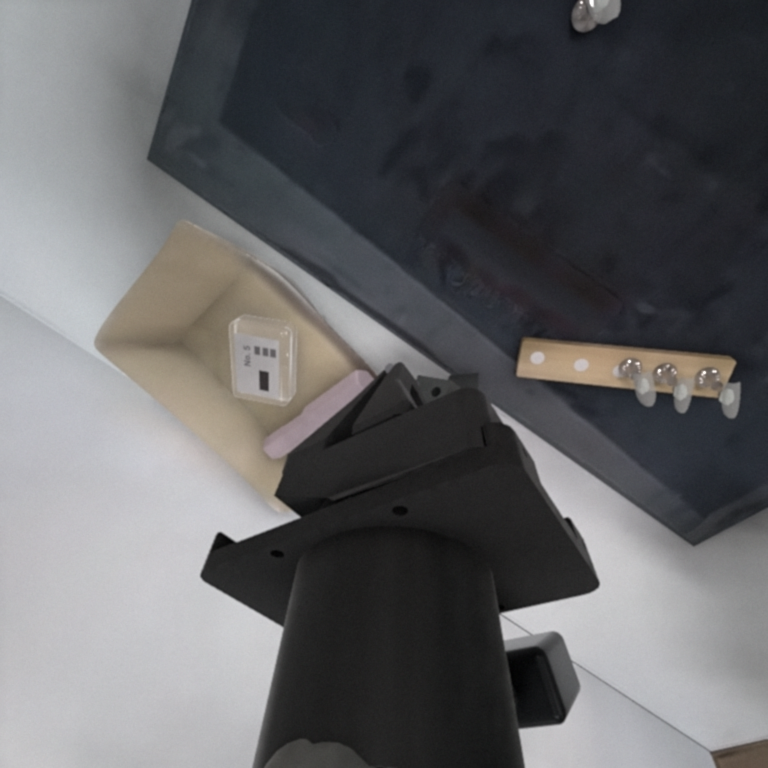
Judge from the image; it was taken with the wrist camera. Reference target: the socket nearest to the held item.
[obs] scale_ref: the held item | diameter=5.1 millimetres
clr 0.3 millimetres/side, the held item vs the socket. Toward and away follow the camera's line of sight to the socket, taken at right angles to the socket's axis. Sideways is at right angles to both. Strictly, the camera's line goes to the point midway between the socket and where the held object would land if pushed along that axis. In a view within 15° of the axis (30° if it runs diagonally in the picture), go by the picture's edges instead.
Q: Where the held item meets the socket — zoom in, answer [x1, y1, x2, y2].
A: [360, 330, 460, 430]
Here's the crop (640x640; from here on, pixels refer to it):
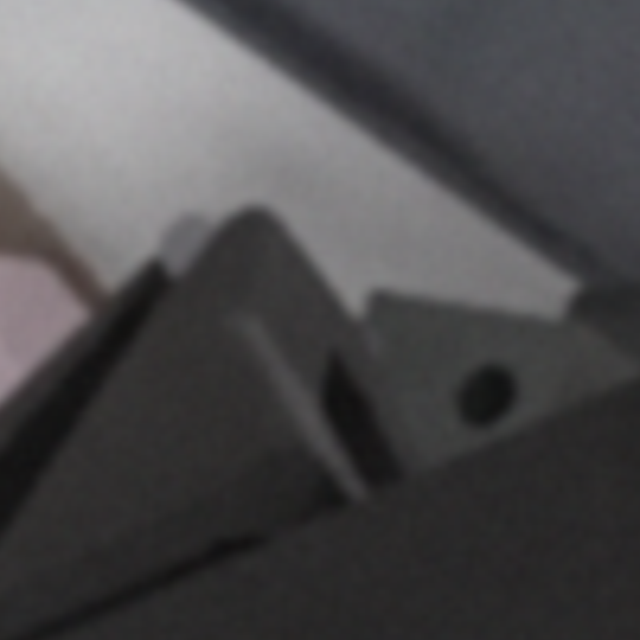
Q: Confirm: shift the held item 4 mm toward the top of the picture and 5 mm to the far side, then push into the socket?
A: Not yet. That move goes the wrong way. Tilt the held item's back end 7 degrees to the far side, pivoting on its leading end. Shift the held item 4 mm toward the top of the picture and 5 mm to the near side. Then push it straight in.
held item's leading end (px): x=352, y=356
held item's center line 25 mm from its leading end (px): x=197, y=252
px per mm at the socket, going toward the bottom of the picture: 12.2
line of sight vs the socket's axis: 38 degrees
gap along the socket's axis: 10 mm
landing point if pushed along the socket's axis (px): x=419, y=401
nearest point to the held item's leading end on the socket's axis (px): x=421, y=350
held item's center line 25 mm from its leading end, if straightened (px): x=170, y=233
